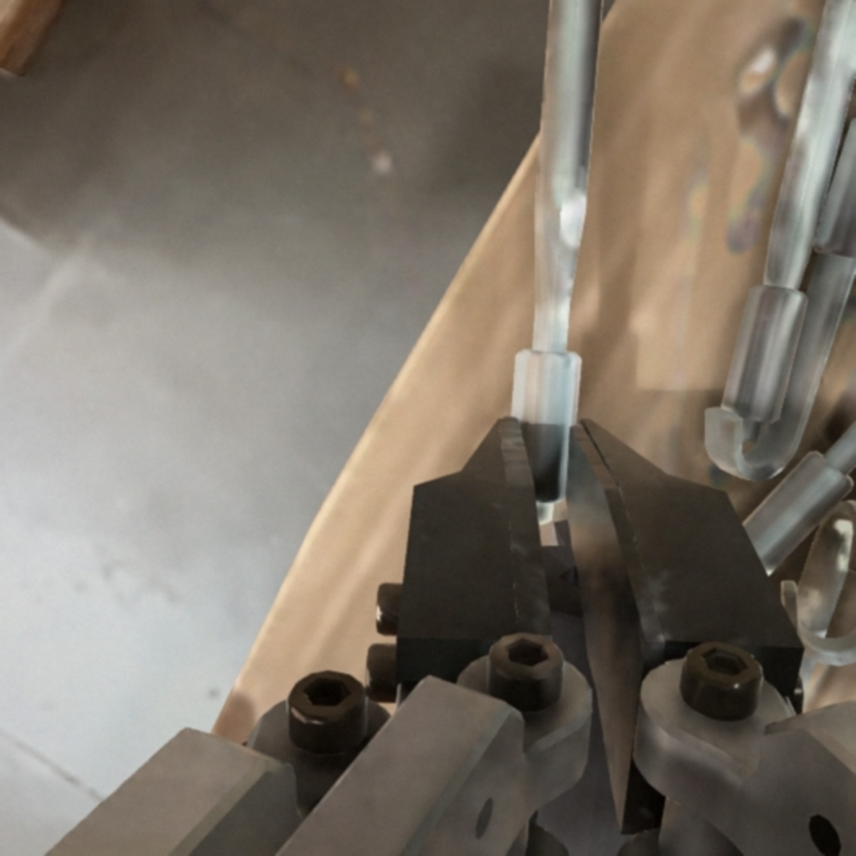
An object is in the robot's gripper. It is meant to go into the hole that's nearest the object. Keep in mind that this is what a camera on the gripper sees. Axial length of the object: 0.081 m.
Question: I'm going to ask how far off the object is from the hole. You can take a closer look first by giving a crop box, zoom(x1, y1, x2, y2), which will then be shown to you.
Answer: zoom(350, 350, 740, 740)
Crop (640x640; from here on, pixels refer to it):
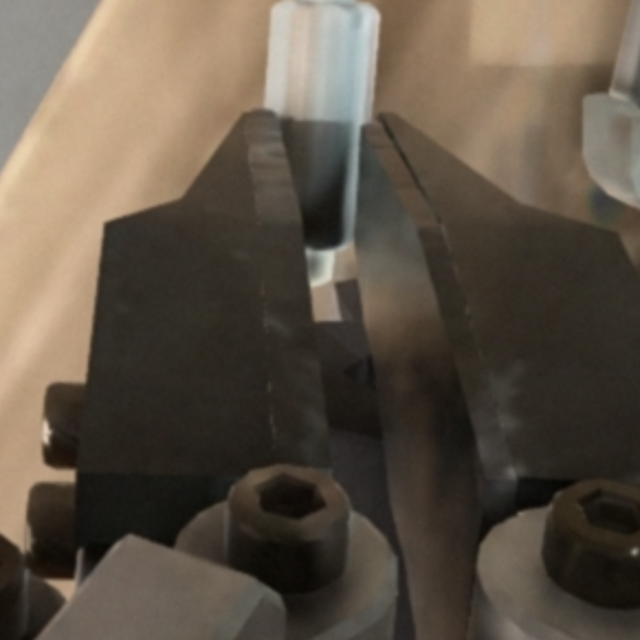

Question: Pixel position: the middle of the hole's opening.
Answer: [413, 378]

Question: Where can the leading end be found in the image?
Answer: [304, 282]

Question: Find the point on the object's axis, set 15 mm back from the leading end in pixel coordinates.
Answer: [318, 104]

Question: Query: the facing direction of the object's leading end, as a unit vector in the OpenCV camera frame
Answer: [-0.06, 0.99, 0.15]

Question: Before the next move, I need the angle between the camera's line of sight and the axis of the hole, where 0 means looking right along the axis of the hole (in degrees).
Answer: 72

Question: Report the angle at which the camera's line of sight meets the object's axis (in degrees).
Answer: 76

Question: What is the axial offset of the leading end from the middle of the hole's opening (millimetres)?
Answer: 5.8

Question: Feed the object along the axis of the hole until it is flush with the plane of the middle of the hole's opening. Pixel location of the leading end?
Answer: [297, 349]

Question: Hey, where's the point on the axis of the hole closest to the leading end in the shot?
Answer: [421, 308]

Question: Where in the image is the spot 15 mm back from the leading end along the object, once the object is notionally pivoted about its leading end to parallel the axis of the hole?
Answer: [322, 105]

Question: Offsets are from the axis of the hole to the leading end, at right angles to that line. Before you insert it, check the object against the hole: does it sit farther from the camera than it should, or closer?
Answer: Farther

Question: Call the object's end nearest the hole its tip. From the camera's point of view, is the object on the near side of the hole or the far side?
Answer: The far side.

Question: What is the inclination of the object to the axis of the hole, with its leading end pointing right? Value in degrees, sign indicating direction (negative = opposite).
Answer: +1
